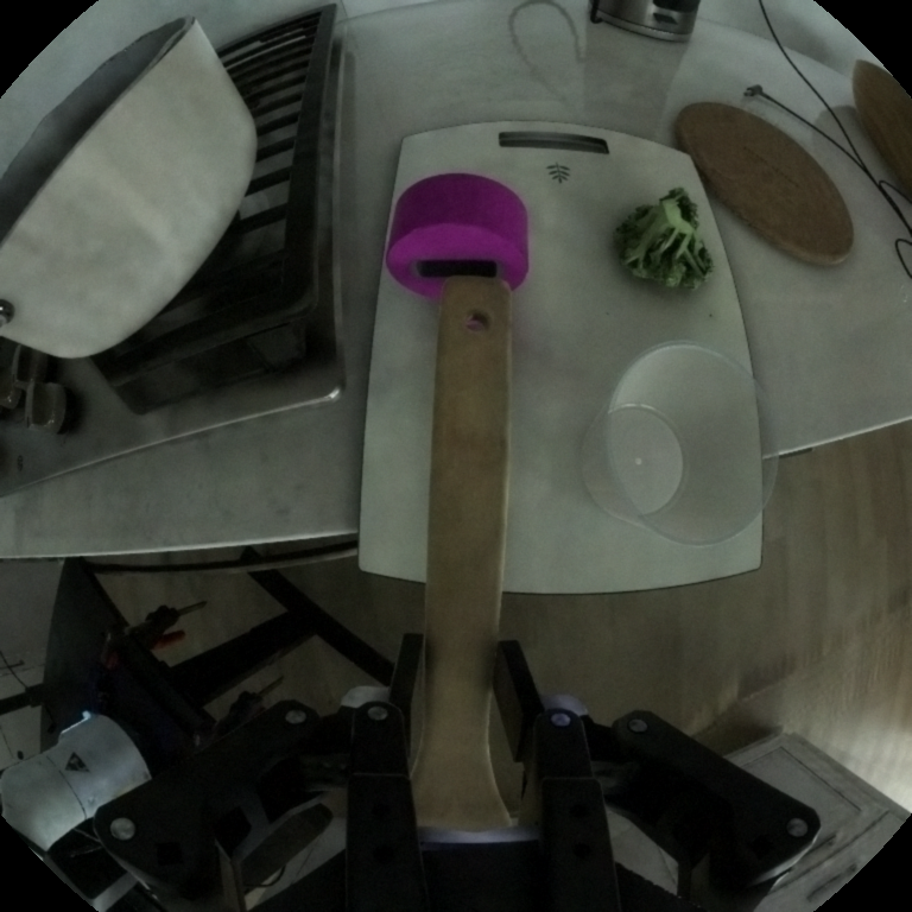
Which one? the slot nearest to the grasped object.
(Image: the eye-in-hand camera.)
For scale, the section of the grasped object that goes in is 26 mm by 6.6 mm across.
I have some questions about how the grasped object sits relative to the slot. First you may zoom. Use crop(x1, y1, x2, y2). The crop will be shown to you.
crop(280, 220, 620, 560)
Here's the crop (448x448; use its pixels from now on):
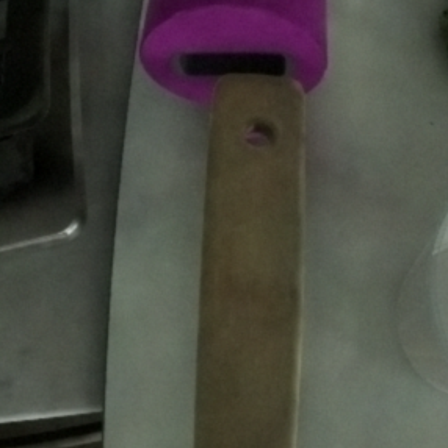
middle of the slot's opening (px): x=232, y=64
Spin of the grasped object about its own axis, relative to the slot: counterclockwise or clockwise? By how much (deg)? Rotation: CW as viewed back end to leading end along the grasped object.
7.1 degrees clockwise
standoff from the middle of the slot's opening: 7 mm
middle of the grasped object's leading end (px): x=259, y=77
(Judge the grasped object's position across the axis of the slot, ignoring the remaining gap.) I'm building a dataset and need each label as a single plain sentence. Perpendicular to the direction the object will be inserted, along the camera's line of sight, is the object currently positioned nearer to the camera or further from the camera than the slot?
It is positioned nearer to the camera.
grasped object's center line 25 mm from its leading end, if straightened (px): x=254, y=155
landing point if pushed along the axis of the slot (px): x=260, y=59
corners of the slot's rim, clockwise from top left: x=176, y=54, x=286, y=54, x=286, y=76, x=184, y=75
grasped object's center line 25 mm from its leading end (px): x=256, y=155
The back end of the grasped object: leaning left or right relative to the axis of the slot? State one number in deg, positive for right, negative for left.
1.0
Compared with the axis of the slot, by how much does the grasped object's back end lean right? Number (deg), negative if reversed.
1.0
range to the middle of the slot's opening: 16.2 cm
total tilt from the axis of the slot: 1.1 degrees
